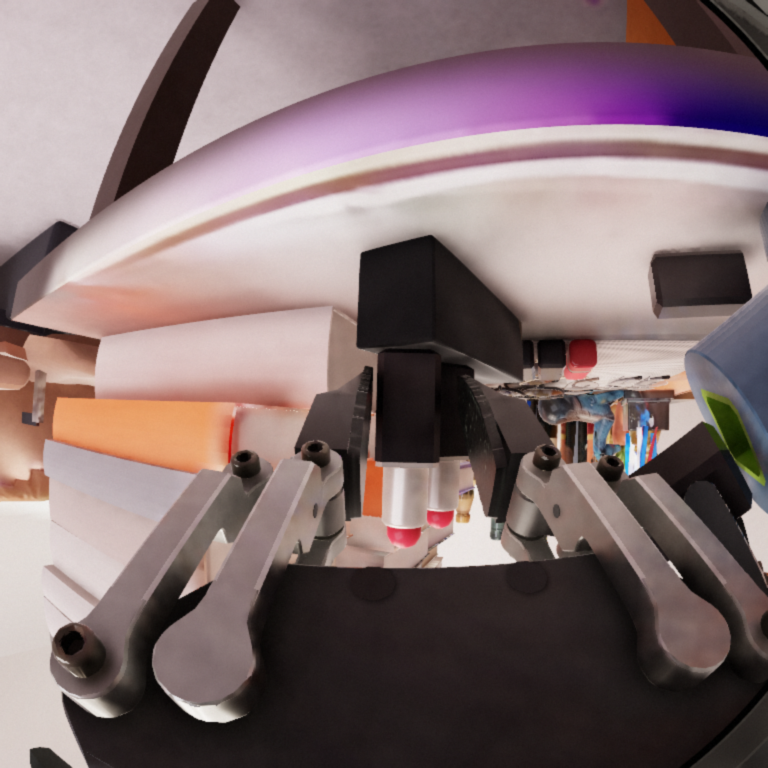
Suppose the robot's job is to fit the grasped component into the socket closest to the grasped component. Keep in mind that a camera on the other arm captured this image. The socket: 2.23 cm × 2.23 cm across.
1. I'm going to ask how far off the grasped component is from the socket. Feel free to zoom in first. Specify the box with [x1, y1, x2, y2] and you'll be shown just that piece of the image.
[528, 350, 768, 590]
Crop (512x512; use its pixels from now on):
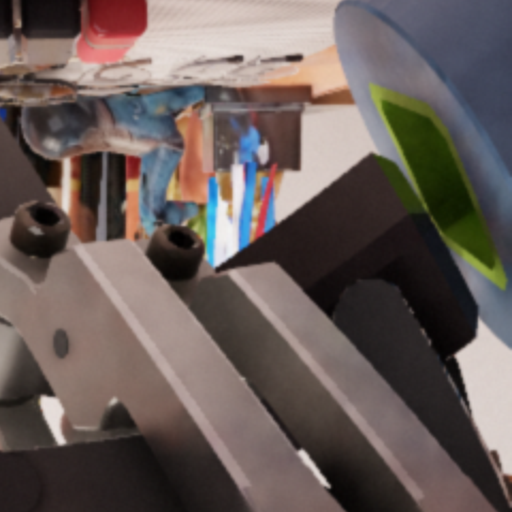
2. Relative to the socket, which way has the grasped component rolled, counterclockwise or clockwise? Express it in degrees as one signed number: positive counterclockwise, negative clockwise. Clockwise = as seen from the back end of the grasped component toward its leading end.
-8
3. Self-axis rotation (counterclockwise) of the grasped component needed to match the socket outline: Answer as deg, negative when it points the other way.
8
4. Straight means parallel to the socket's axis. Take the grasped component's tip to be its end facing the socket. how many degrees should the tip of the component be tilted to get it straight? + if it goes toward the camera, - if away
-12°
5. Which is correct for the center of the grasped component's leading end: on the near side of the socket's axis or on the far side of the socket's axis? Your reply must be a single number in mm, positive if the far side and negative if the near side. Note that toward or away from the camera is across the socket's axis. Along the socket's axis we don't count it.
-8.8
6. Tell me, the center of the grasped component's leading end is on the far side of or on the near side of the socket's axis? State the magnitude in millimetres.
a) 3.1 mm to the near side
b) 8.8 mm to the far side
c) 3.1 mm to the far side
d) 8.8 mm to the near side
d
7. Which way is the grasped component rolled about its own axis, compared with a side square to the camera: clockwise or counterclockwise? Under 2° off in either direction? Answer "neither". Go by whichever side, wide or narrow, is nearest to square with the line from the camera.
Clockwise
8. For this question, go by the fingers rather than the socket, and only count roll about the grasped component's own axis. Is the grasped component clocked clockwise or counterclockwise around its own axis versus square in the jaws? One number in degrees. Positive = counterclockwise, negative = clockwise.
-8
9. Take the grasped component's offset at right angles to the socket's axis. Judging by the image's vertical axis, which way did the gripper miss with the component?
Down
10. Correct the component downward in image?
No
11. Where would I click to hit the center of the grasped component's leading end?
[438, 233]
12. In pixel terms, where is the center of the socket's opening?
[437, 180]
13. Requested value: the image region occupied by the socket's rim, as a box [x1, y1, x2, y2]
[374, 96, 500, 277]
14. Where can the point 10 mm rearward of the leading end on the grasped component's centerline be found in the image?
[372, 282]
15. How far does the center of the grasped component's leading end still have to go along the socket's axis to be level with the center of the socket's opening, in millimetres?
5.4 mm
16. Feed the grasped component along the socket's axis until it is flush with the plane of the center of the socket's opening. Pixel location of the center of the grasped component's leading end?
[472, 207]
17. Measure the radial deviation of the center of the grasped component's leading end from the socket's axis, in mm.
10.3
